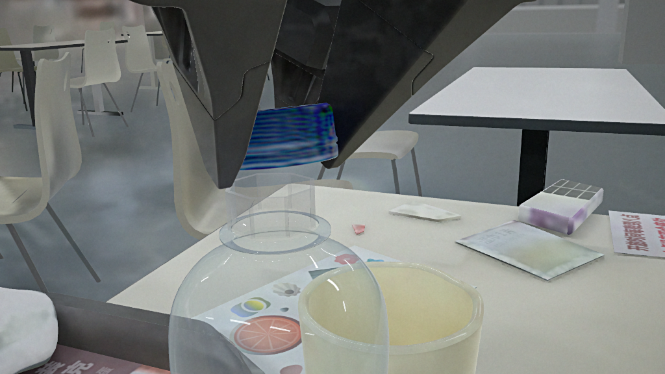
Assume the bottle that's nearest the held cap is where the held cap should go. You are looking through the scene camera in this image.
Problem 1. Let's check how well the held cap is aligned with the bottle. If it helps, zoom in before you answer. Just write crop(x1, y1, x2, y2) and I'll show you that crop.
crop(130, 30, 370, 270)
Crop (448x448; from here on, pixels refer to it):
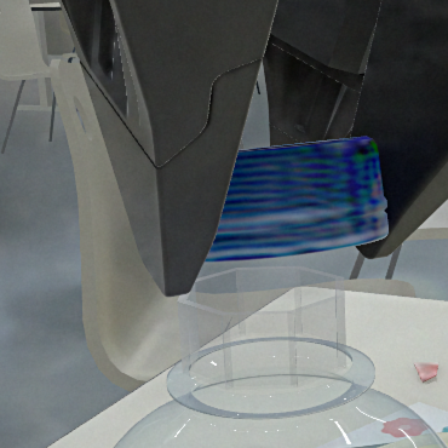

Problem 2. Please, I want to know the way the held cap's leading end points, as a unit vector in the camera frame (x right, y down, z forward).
[0.11, 0.98, 0.14]

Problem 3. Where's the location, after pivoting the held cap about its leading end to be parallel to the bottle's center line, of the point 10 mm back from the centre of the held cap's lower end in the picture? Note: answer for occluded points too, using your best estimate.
(283, 183)

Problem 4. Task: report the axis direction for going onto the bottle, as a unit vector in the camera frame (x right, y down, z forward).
[0.02, 0.95, 0.30]

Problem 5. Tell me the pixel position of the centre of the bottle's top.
(262, 288)

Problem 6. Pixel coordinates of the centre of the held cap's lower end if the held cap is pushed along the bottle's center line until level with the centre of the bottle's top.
(288, 288)

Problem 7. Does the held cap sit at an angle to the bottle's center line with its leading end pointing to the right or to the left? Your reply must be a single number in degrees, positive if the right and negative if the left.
4

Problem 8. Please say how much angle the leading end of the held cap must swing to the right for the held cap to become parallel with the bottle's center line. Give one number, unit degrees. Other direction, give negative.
-4

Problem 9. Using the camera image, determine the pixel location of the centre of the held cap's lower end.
(286, 246)

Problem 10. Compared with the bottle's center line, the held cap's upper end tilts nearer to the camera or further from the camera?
Further

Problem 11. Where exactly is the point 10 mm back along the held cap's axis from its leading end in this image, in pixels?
(278, 182)
